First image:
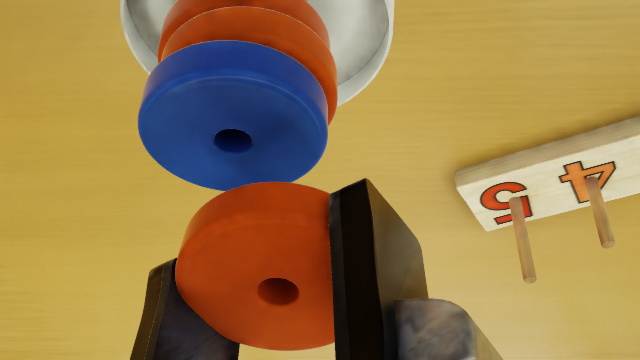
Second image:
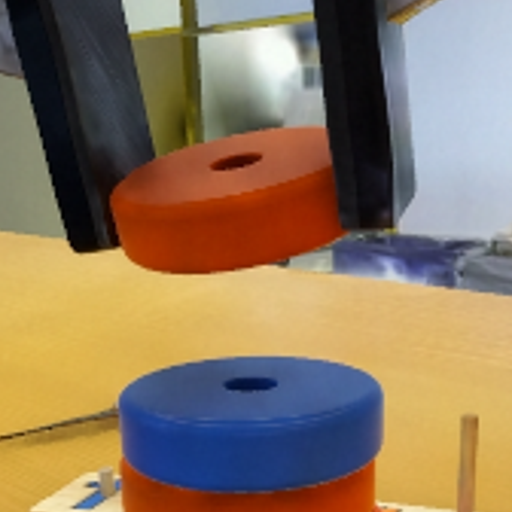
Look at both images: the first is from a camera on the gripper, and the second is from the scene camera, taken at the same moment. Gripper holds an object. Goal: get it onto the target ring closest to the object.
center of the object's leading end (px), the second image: (249, 229)
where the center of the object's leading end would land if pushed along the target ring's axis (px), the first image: (285, 169)
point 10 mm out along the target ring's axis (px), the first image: (229, 183)
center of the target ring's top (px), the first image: (233, 142)
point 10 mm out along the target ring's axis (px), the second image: (247, 312)
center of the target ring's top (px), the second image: (250, 383)

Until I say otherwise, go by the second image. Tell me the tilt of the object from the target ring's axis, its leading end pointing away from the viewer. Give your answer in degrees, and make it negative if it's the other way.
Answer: 10.8

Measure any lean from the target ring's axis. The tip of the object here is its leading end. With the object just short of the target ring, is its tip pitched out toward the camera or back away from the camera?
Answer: Back away from the camera

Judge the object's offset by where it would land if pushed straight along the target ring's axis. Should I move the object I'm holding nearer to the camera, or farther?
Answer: I should move it nearer.

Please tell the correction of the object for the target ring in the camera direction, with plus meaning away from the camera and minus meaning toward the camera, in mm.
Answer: -13.4 mm
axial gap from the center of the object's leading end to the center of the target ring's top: 19.8 mm
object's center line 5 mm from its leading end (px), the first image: (280, 272)

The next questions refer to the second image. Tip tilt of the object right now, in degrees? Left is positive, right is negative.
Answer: -9.2°

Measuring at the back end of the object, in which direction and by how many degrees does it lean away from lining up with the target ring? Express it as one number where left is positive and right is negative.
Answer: +9.2°
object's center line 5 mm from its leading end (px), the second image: (242, 195)
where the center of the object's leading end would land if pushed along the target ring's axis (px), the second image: (254, 361)
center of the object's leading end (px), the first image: (282, 252)

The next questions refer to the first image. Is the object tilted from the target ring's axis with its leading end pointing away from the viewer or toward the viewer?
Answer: away
